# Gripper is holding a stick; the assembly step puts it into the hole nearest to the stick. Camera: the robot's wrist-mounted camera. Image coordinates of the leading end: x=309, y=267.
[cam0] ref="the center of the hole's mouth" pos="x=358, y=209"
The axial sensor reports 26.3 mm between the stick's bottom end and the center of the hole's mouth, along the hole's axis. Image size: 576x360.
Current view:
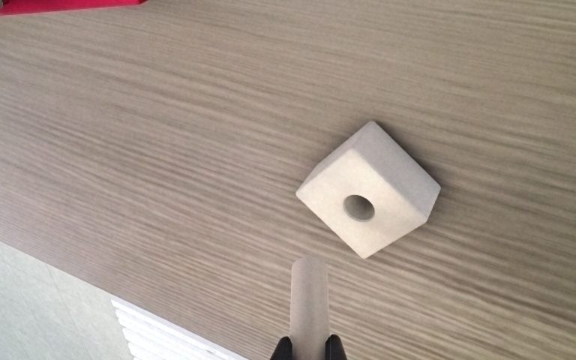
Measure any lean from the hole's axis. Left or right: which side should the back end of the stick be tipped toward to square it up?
Left

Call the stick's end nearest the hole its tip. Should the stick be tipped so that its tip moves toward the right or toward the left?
Its tip should move toward the right.

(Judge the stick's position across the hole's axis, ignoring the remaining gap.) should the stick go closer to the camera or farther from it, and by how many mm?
closer to the camera, 1.1 mm

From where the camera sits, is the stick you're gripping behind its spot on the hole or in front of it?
Behind
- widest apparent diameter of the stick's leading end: 35 px
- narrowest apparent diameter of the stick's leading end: 23 px
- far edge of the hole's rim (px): x=352, y=219
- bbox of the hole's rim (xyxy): [343, 195, 374, 222]
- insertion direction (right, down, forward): [0.46, -0.56, 0.69]
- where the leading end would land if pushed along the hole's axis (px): x=348, y=206
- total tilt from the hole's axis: 26 degrees
